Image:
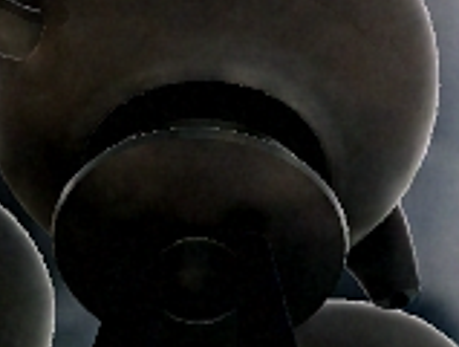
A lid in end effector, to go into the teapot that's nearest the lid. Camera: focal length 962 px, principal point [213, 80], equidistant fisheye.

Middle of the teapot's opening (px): [202, 184]
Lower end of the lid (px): [201, 209]
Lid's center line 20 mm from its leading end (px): [196, 301]
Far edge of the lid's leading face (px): [198, 290]
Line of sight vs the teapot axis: 41 degrees
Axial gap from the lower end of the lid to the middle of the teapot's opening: 3 mm
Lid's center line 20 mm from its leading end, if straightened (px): [197, 303]
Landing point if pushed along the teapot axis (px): [201, 197]

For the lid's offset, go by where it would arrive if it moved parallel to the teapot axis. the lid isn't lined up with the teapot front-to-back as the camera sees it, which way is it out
back, away from the camera
